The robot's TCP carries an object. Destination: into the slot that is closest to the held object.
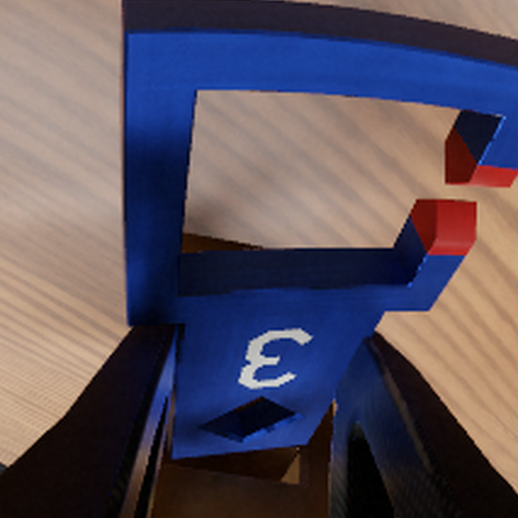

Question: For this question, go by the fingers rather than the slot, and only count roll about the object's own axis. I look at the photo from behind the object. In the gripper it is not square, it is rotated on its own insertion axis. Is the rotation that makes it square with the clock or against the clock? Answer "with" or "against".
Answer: with

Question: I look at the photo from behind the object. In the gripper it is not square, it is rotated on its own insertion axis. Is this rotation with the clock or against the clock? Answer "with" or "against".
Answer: against

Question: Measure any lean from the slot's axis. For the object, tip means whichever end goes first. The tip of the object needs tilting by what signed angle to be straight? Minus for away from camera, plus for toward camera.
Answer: +4°

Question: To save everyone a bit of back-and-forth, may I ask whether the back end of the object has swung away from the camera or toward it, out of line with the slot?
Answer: Toward

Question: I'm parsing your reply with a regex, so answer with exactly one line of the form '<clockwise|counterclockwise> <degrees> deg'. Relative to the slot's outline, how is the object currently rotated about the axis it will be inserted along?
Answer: counterclockwise 15 deg

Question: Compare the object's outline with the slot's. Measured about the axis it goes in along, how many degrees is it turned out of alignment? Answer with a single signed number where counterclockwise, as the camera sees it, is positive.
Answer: +15 degrees

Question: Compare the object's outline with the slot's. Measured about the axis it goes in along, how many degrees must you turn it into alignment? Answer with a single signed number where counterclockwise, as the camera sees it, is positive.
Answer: -15 degrees

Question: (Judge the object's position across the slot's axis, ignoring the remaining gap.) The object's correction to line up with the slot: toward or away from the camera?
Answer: Toward

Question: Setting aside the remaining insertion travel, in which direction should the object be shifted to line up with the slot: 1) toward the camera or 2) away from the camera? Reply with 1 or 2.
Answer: 1

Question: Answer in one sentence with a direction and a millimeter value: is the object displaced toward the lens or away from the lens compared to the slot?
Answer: It is displaced 3.4 mm away from the lens.
